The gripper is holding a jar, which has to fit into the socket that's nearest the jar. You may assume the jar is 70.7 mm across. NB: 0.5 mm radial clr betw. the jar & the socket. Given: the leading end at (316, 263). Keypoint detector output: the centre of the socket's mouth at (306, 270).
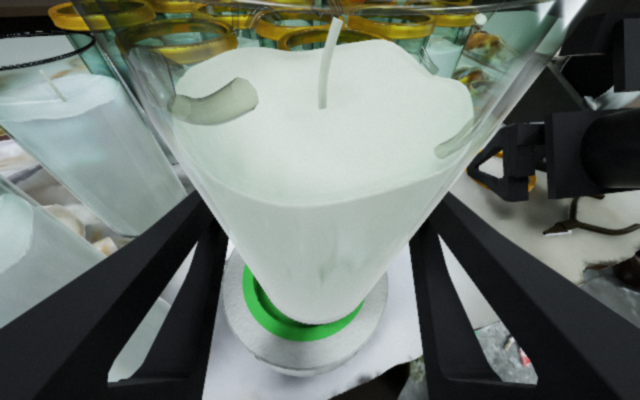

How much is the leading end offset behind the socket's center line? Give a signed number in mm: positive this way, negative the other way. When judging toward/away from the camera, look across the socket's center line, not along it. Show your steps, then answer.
Leading end at (316, 263), socket at (306, 270)
Gap along the axis ≈ 13.7 mm
Pushed straight in, it lands at (316, 272)
Its miss has a component of 2.4 px toward the viewer
Scale that way ≈ 1.38 px/mm
Offset = 2.4 / 1.38 = 1.7 mm
Answer: -1.7
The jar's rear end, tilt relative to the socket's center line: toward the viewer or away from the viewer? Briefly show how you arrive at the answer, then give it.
Leading end at (316, 263)
50 mm back along its center line: (318, 226)
If it were straight, that would be at (318, 215)
The difference has a component of 9.8 px toward the viewer
At about 1.7 px/mm, that's 9.8 / 1.7 = 5.8 mm
Its rear end leans asin(5.8 / 50) = 7° that way, so its leading end points away from the viewer
Answer: Toward
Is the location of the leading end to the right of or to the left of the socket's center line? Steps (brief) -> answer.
Leading end at (316, 263), socket at (306, 270)
Gap along the axis ≈ 13.7 mm
Pushed straight in, it lands at (316, 272)
Its miss has a component of 10.3 px to the right
Scale that way ≈ 1.45 px/mm
Offset = 10.3 / 1.45 = 7.1 mm
Answer: Right
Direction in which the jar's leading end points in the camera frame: [-0.03, 0.57, 0.82]
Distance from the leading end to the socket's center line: 7.3 mm
